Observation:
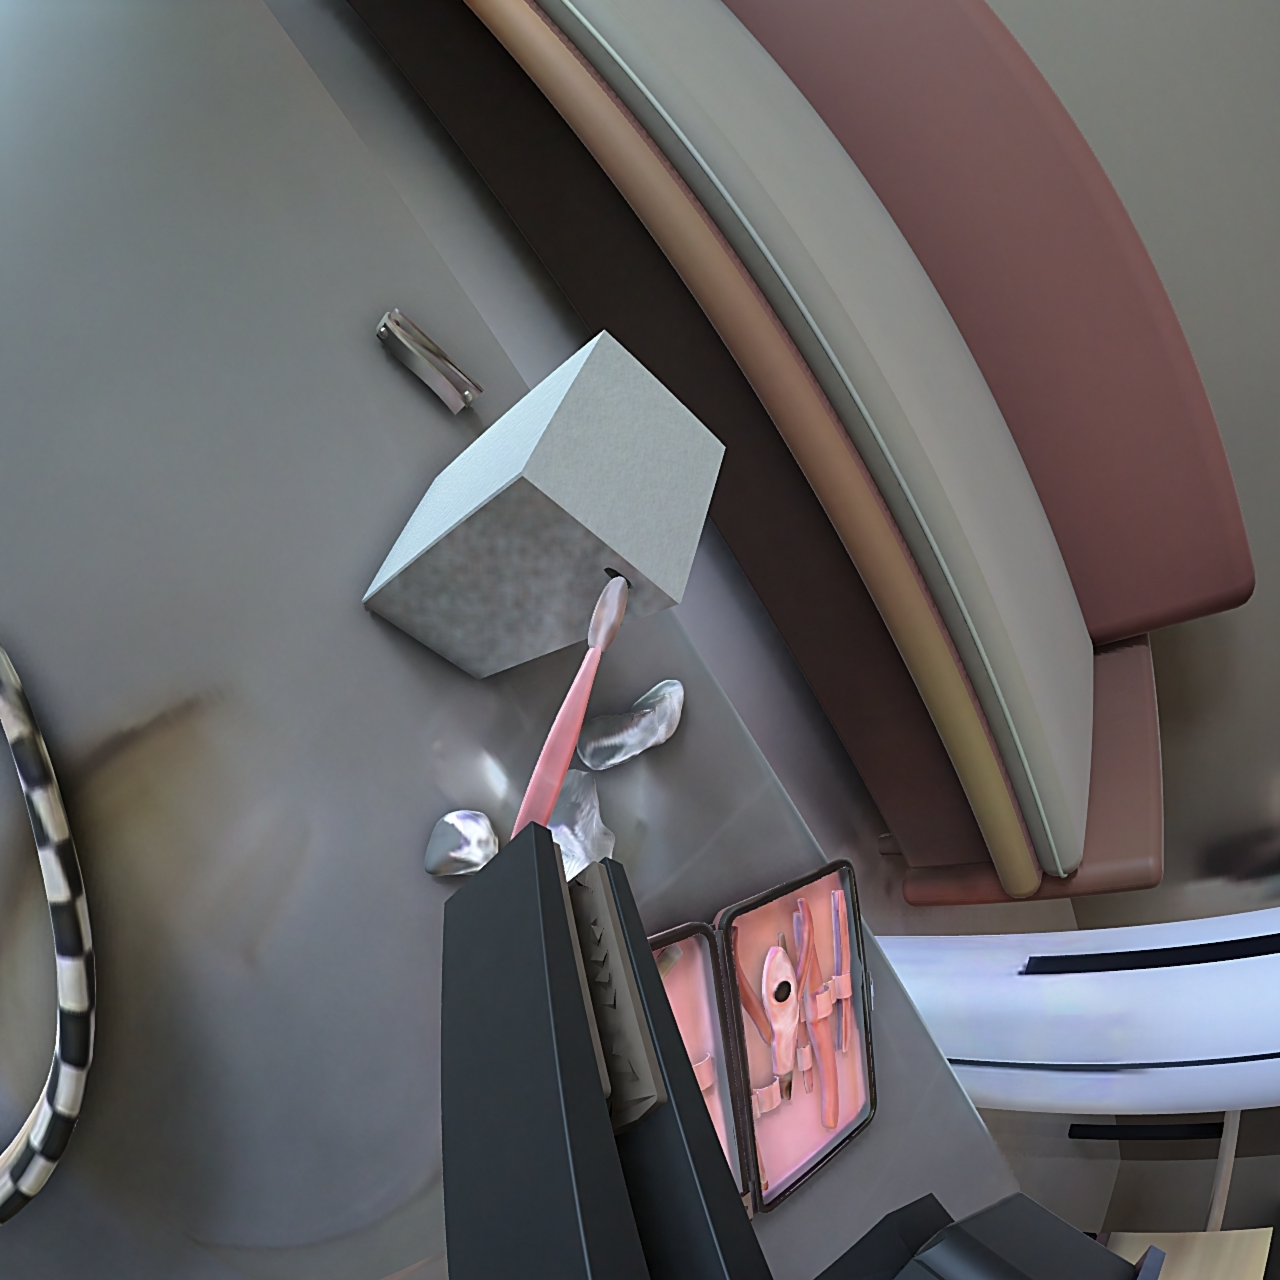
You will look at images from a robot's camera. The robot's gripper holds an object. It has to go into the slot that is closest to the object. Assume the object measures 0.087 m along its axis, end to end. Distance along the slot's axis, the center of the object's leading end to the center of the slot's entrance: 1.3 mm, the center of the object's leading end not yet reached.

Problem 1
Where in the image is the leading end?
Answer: (621, 578)
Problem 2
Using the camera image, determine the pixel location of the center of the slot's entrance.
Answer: (619, 578)
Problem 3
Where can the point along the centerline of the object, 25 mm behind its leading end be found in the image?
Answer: (581, 689)
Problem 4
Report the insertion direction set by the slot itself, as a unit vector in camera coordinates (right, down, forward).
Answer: [0.26, -0.82, 0.51]
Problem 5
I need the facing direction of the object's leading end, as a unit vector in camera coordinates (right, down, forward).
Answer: [0.30, -0.89, 0.35]
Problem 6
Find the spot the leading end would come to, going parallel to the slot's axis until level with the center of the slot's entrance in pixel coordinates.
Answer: (623, 574)
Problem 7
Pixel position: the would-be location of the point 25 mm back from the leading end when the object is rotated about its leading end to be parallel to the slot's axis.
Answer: (584, 681)
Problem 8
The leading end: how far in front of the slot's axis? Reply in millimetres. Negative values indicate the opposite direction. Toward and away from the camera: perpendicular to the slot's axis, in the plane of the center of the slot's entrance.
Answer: 2
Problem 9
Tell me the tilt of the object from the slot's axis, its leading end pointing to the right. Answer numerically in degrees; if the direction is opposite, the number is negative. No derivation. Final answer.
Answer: 0.3
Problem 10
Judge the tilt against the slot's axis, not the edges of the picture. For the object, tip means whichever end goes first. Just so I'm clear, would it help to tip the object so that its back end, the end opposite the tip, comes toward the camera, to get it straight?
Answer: Yes
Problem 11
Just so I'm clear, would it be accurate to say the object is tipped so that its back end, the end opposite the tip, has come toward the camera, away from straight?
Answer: No
